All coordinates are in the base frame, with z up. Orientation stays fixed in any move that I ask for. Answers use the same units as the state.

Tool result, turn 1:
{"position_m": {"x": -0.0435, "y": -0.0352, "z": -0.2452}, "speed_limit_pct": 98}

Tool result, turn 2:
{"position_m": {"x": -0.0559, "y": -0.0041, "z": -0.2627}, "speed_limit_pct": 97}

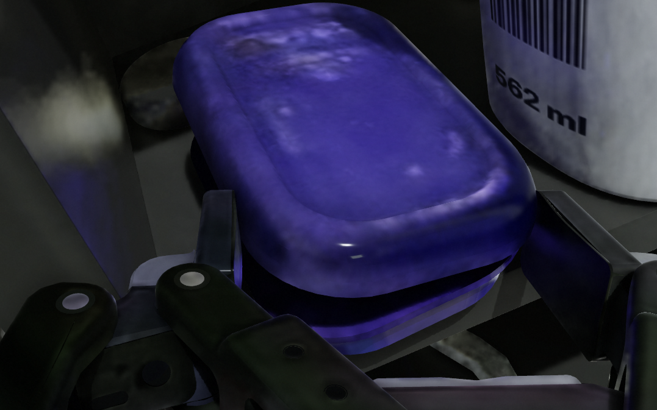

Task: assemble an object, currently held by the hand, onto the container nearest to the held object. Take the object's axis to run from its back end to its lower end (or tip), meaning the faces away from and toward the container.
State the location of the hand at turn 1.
{"x": -0.0435, "y": -0.0352, "z": -0.2452}
